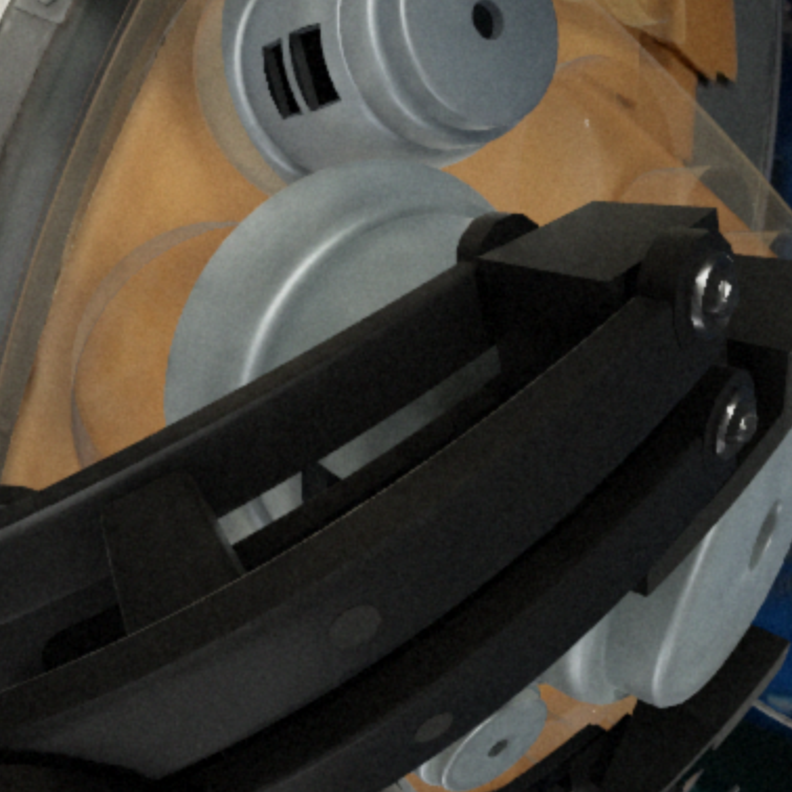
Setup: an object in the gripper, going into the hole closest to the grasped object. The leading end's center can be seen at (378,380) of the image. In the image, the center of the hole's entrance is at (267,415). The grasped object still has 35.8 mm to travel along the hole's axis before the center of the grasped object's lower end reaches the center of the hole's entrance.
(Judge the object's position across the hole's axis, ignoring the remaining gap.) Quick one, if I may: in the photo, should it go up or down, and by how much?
Down, 19 mm
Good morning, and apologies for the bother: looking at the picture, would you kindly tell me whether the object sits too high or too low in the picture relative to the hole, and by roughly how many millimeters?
Too high, by 19 mm
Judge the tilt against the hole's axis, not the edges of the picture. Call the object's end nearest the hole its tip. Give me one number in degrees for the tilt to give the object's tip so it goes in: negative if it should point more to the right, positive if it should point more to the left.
-3.7°
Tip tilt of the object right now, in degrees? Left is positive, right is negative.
+3.7°
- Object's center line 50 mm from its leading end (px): (570,465)
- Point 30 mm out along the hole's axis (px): (318,461)
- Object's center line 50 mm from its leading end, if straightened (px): (557,467)
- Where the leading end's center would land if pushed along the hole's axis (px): (307,341)
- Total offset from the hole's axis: 22 mm
